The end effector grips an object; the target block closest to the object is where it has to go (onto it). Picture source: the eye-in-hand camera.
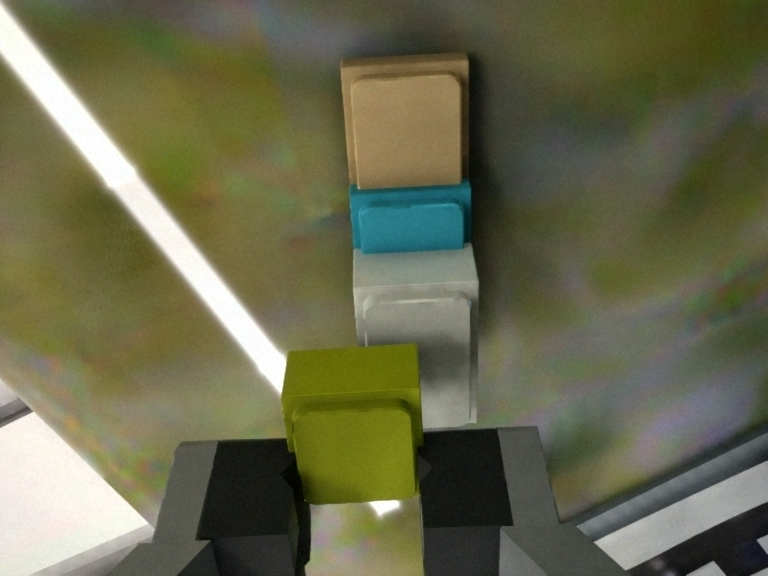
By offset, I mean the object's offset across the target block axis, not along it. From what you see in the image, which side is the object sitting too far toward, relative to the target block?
The left
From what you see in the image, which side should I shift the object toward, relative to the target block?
The right
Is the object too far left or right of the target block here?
left
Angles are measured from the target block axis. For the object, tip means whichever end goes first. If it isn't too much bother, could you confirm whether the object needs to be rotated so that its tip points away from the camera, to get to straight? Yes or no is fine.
No
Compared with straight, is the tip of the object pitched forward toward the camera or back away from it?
The tip is pitched back away from the camera.
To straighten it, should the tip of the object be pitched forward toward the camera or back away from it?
The tip should be pitched forward toward the camera.
